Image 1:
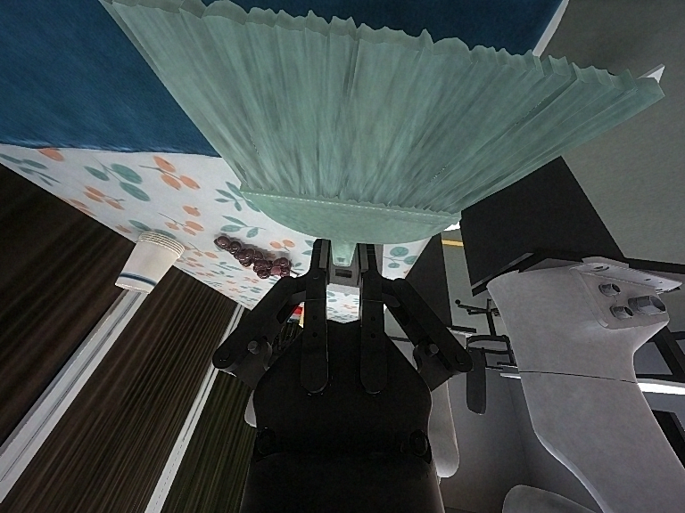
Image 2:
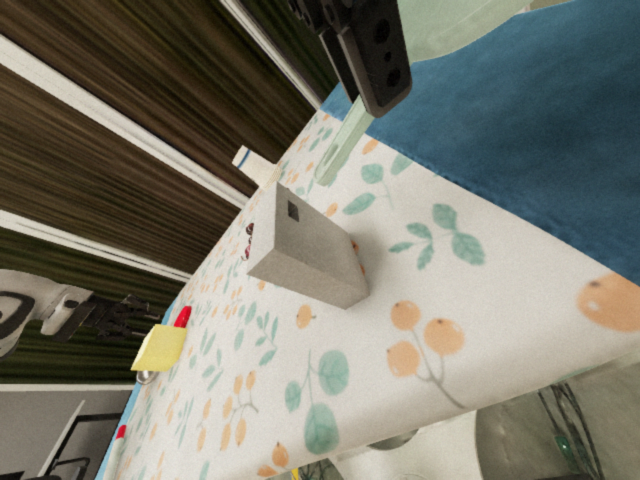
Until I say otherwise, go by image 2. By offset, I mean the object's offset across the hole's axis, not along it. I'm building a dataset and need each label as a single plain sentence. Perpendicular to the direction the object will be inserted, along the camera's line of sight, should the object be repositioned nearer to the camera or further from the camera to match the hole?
It should be repositioned nearer to the camera.

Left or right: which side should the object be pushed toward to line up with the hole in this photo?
right

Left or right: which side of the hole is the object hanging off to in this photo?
left

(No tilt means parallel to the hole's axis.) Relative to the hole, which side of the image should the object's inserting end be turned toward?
Left

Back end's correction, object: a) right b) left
a

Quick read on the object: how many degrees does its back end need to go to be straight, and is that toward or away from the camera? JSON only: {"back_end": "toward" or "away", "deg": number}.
{"back_end": "away", "deg": 5}

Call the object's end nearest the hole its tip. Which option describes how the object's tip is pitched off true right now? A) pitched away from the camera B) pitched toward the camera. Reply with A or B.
A
